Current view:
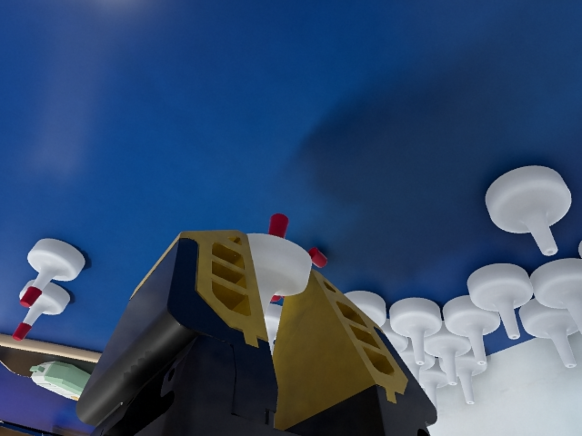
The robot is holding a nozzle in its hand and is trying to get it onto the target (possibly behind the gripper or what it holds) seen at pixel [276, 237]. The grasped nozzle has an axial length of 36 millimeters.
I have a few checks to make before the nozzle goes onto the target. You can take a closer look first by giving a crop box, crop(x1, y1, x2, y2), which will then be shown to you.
crop(210, 200, 320, 310)
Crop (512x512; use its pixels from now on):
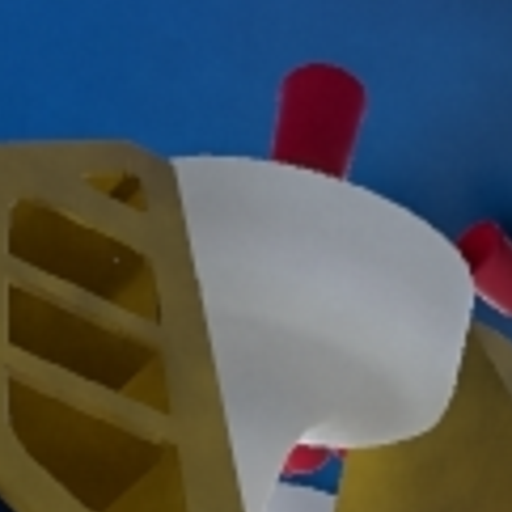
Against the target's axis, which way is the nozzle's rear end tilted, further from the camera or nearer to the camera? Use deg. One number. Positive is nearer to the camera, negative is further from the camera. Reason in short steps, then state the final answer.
If it were straight, the nozzle would be seen about 51° from end-on
It's seen about 66° from end-on
Its rear end leans 66 - 51 = 15° further from the camera, so its leading end points nearer to the camera
Answer: -15
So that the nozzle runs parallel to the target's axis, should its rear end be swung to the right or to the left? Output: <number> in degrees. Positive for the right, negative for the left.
4
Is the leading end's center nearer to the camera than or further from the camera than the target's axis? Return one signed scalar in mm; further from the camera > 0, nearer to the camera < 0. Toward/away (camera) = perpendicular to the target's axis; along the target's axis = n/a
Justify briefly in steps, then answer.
Leading end at (291,252), target at (306,176)
Gap along the axis ≈ 10.6 mm
Pushed straight on, it lands at (309,162)
Its miss has a component of 14.8 px nearer to the camera
Scale that way ≈ 7.4 px/mm
Offset = 14.8 / 7.4 = 2.0 mm
Answer: -2.0
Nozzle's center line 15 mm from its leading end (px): (244,415)
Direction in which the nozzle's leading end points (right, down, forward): [0.23, -0.83, 0.50]
